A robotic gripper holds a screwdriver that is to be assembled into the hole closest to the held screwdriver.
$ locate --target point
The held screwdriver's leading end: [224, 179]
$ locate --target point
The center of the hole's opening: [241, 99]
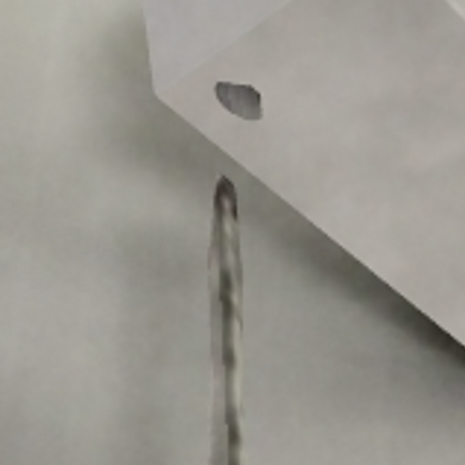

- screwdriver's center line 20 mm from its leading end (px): [227, 309]
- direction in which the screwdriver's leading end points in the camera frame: [-0.04, -0.84, 0.54]
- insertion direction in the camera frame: [-0.13, -0.85, 0.51]
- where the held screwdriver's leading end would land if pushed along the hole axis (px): [216, 120]
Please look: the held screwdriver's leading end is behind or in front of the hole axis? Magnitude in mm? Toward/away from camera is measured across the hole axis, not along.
2.6 mm behind
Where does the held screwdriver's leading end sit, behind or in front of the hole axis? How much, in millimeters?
2.6 mm behind
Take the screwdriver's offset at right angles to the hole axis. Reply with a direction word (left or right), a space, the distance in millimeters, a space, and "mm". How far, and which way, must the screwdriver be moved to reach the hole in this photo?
right 3.3 mm
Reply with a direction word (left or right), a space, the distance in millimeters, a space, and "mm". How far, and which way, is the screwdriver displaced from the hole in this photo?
left 3.3 mm
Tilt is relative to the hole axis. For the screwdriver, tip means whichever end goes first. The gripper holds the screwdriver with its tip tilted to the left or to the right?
The tip is tilted to the right.
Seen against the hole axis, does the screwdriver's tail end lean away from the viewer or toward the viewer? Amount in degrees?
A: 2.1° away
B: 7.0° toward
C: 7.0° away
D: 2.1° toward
D
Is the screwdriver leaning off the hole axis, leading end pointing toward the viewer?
no
